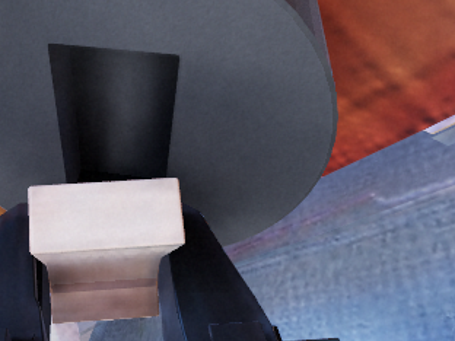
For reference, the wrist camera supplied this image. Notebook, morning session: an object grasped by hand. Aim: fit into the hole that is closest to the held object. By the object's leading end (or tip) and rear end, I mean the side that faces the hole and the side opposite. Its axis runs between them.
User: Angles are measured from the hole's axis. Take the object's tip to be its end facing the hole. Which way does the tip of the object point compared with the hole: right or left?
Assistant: Left
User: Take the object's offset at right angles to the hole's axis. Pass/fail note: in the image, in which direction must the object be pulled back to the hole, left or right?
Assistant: Left
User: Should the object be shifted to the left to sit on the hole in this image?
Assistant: Yes
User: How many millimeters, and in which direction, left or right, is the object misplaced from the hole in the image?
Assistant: 1.0 mm, right
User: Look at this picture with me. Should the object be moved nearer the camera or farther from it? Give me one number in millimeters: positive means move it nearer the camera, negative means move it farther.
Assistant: +5.2 mm
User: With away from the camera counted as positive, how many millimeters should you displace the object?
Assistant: -5.2 mm
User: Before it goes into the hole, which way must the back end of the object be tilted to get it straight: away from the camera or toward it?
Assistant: The back end must be tilted 25° toward the camera.
